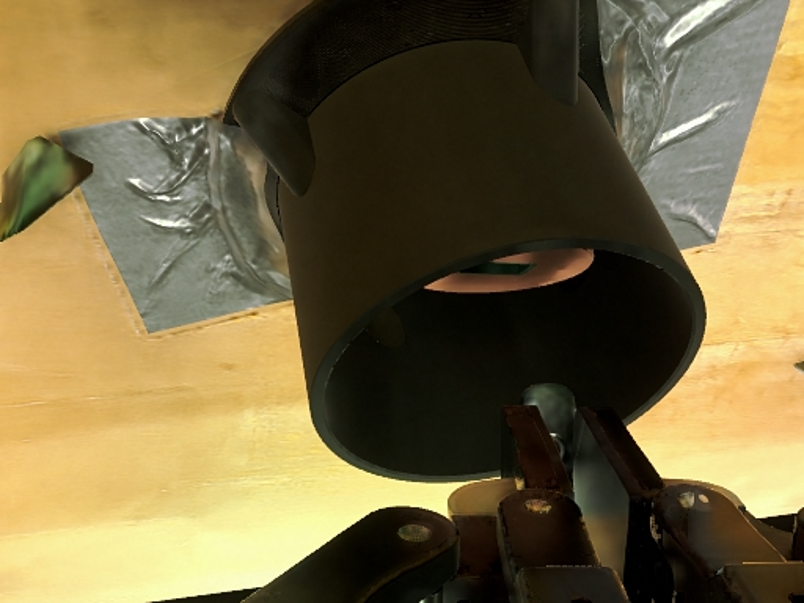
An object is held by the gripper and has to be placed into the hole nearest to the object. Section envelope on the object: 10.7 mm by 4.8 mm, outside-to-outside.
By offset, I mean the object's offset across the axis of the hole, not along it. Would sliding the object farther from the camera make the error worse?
No
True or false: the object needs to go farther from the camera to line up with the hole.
True
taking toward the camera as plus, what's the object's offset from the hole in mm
+4.9 mm
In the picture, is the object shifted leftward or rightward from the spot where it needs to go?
It's shifted rightward.
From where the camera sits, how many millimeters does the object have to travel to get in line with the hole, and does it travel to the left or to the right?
8.8 mm, to the left
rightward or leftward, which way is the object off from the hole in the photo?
rightward
